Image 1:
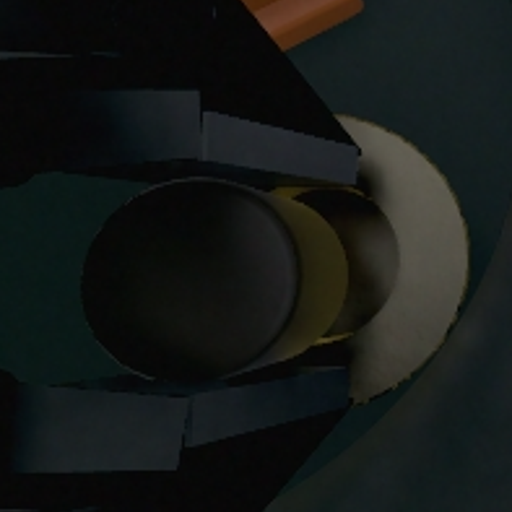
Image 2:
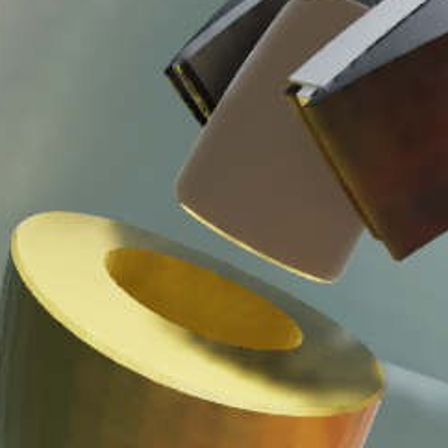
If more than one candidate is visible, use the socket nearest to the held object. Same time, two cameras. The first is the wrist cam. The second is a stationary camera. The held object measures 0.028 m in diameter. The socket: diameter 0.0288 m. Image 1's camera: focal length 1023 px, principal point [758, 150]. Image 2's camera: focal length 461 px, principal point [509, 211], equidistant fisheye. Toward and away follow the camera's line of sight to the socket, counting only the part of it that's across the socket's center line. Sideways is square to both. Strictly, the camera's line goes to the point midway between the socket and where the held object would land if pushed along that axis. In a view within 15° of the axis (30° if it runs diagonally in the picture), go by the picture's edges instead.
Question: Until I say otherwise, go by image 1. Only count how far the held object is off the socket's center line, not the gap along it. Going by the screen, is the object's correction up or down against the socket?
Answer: The correction is up on the screen.
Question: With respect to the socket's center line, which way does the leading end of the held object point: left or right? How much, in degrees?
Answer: 5° right
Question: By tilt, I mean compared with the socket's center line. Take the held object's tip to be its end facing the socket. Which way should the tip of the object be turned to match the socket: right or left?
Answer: Left
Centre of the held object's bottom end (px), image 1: [261, 279]
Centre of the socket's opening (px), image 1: [313, 261]
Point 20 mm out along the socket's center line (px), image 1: [295, 260]
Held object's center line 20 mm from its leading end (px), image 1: [222, 279]
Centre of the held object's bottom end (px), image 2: [252, 242]
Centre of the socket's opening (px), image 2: [204, 295]
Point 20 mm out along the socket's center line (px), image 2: [261, 153]
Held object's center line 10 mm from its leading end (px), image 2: [283, 180]
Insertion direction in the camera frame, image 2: [-0.39, 0.91, -0.15]
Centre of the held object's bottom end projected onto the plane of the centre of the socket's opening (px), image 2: [232, 294]
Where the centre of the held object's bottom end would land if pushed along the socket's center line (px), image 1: [270, 278]
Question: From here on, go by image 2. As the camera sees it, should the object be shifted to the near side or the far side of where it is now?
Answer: the near side
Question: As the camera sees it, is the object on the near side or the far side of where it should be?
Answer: the far side
